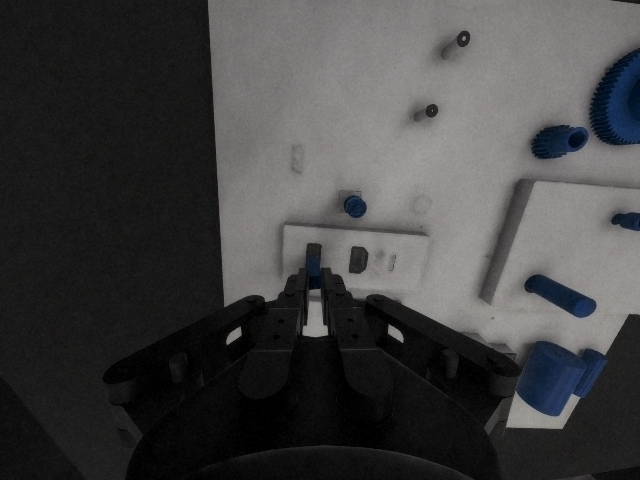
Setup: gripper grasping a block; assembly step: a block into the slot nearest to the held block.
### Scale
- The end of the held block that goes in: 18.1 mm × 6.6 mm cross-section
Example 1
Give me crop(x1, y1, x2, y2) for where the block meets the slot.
crop(260, 210, 360, 310)
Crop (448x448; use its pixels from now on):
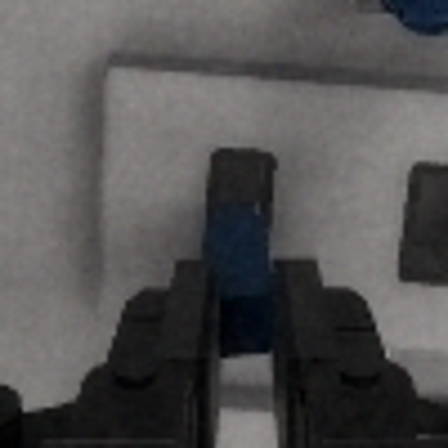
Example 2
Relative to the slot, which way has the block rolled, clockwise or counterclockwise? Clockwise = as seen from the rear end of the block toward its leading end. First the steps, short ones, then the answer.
Across its leading end, its midline runs from (222, 252) to (259, 248)
Matched to the slot, that would run from (222, 249) to (259, 251)
So it's rolled about 11° counterclockwise
So: counterclockwise
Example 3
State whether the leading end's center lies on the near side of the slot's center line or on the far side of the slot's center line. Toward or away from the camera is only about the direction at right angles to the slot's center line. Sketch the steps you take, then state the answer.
Leading end at (241, 250), slot at (238, 212)
Gap along the axis ≈ 9.2 mm
Pushed straight in, it lands at (240, 229)
Its miss has a component of 16.6 px to the far side
Scale that way ≈ 5.14 px/mm
Offset = 16.6 / 5.14 = 3.2 mm
So: far side
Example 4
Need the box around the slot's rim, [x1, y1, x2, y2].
[214, 159, 264, 264]
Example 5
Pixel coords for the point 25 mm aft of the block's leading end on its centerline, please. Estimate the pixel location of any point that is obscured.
(244, 319)
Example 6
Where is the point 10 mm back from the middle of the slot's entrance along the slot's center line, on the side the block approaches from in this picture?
(238, 234)
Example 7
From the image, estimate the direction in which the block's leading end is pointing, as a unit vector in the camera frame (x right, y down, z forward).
[-0.05, -0.30, 0.95]
